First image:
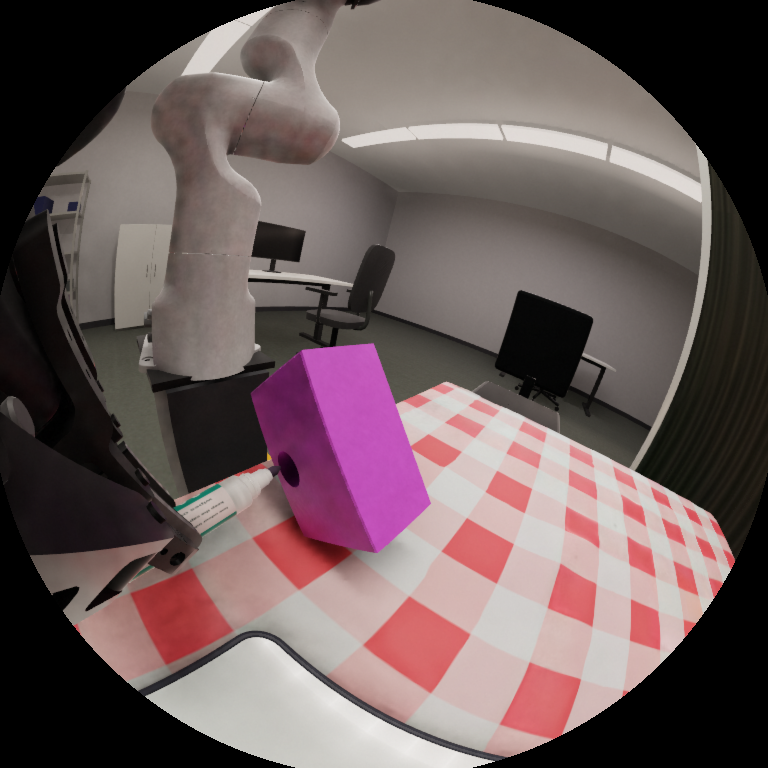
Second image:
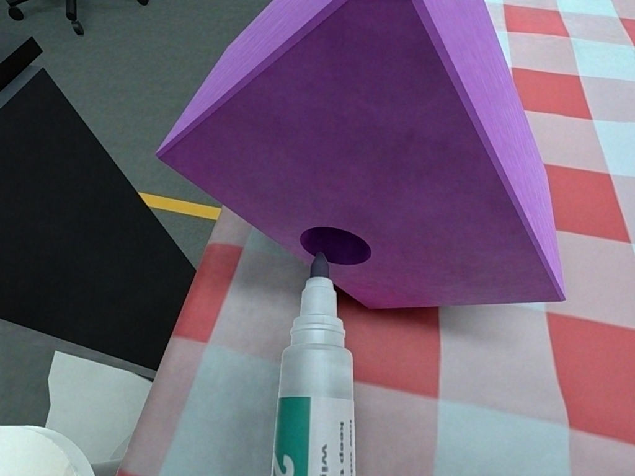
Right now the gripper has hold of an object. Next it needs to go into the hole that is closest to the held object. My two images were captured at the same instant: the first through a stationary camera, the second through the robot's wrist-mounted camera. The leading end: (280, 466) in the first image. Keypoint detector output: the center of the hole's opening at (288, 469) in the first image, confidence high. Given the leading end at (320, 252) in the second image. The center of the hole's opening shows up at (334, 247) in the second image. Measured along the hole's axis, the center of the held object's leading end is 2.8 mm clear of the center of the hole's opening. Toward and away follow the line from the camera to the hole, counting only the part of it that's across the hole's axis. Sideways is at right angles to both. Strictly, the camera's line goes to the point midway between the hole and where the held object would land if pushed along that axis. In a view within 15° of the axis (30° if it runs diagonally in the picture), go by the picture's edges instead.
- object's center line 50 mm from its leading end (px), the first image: (201, 514)
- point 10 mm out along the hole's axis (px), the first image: (272, 476)
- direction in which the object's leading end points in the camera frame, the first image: [0.45, -0.23, 0.86]
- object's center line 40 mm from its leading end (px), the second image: (315, 420)
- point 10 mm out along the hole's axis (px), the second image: (326, 280)
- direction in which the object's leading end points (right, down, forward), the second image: [0.03, -0.86, 0.51]
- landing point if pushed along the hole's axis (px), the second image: (322, 244)
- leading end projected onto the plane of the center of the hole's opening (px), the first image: (284, 465)
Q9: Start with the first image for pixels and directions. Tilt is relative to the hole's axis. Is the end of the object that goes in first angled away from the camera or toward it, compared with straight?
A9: away
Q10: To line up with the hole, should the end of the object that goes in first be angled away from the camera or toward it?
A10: toward
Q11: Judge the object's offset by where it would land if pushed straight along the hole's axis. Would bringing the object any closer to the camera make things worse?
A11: No
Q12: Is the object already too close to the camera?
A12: No
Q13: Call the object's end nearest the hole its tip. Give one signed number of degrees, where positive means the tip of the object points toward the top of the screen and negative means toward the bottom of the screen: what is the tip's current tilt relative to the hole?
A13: 8
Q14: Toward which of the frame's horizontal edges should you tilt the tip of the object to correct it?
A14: Toward the bottom edge
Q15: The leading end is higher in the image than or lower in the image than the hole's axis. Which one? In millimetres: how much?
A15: higher, 3 mm
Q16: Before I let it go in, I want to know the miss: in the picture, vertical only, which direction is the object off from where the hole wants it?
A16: Up
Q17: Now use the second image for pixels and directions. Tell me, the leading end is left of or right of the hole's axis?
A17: left
